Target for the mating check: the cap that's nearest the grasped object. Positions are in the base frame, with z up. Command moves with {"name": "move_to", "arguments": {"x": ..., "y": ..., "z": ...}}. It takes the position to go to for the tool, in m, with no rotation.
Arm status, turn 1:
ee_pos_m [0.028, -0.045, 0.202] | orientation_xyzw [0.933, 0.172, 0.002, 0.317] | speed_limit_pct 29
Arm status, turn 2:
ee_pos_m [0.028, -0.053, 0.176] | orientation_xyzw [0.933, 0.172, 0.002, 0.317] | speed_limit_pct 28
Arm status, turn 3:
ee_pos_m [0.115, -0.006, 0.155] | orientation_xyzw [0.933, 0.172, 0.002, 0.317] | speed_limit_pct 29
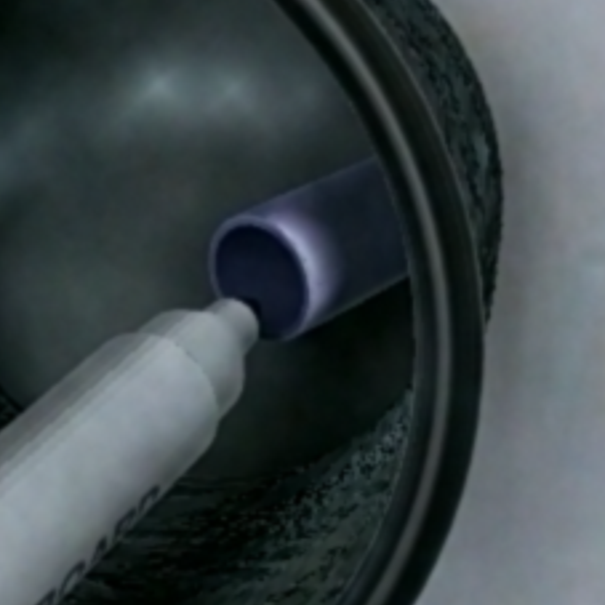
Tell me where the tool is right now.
[0.115, -0.006, 0.155]
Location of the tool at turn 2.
[0.028, -0.053, 0.176]
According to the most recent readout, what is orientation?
[0.933, 0.172, 0.002, 0.317]
